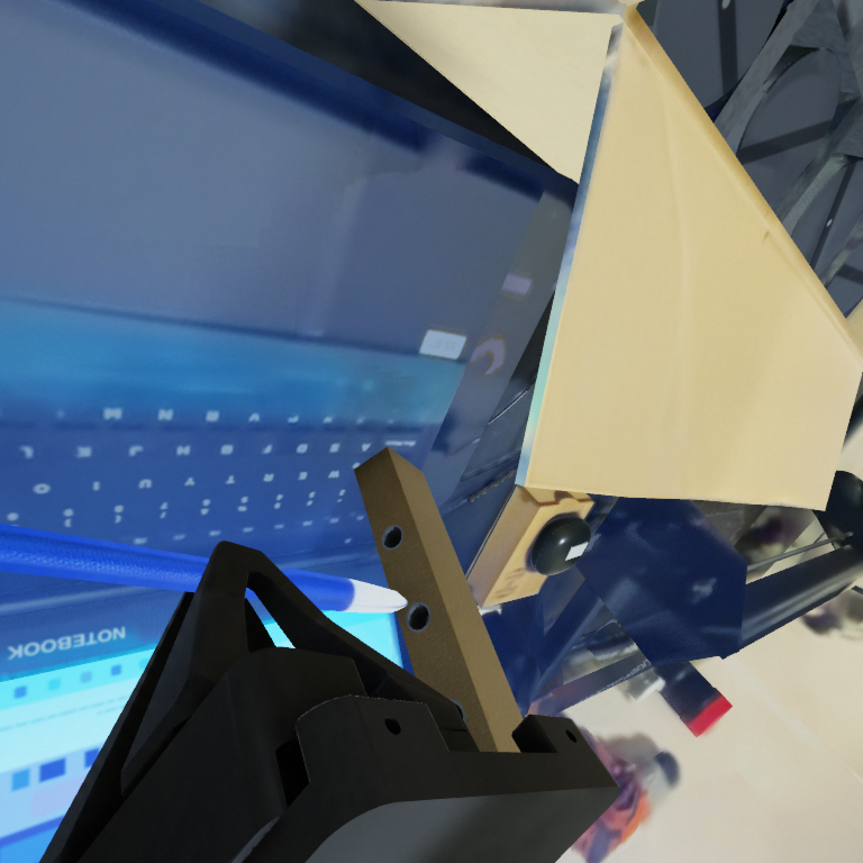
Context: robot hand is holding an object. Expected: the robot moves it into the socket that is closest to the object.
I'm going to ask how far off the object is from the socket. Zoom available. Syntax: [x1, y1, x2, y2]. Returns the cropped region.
[320, 520, 470, 670]
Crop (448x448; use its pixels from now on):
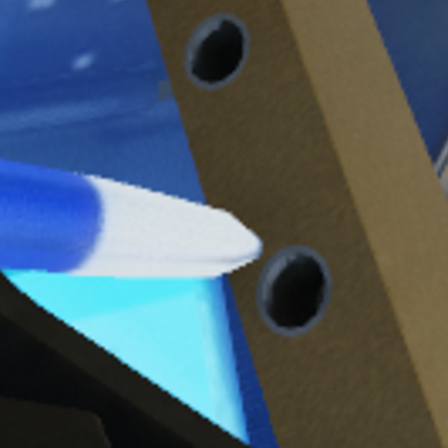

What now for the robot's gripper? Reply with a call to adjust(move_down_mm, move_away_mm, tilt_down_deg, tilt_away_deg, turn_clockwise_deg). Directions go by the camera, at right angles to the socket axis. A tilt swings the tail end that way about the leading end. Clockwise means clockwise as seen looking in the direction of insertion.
adjust(3.5, 2.1, -7, -4, 0)
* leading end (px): [253, 248]
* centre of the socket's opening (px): [293, 290]
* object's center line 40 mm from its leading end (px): [39, 218]
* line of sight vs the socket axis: 33°
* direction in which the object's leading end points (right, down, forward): [0.59, 0.33, 0.74]
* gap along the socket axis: 16 mm
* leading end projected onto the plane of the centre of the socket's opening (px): [313, 269]
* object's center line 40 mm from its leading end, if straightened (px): [71, 182]
